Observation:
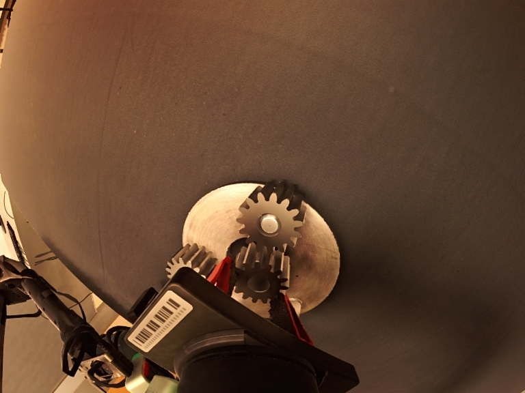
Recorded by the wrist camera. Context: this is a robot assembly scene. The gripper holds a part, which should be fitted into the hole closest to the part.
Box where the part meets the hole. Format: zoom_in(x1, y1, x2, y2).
zoom_in(170, 160, 330, 320)
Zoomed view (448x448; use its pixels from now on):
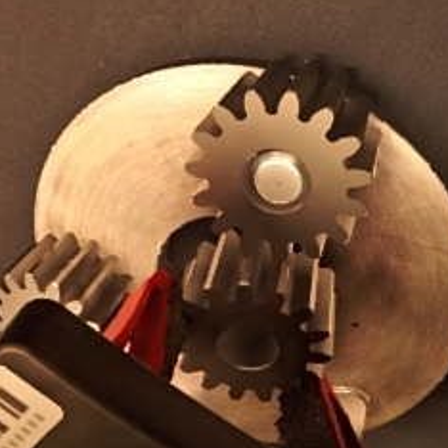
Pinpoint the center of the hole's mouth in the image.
(236, 290)
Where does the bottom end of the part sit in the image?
(260, 286)
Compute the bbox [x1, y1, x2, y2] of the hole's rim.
[157, 216, 321, 353]
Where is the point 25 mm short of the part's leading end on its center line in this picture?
(247, 347)
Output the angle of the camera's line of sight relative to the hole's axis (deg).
40°
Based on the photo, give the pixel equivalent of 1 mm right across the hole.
3.4
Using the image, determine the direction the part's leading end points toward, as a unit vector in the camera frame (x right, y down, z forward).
[0.13, -0.38, 0.92]
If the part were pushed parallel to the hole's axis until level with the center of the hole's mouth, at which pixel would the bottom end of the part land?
(264, 276)
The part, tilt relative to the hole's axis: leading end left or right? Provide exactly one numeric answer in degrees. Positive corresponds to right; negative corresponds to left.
-7
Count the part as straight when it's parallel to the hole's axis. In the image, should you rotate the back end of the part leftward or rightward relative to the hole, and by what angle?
Leftward, 7°
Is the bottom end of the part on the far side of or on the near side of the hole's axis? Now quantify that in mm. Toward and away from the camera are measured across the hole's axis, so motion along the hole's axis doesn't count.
near side, 9 mm
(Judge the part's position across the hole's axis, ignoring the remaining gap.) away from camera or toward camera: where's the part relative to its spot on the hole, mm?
toward camera, 9 mm
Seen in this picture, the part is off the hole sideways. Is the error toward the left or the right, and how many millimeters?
Toward the right, 6 mm
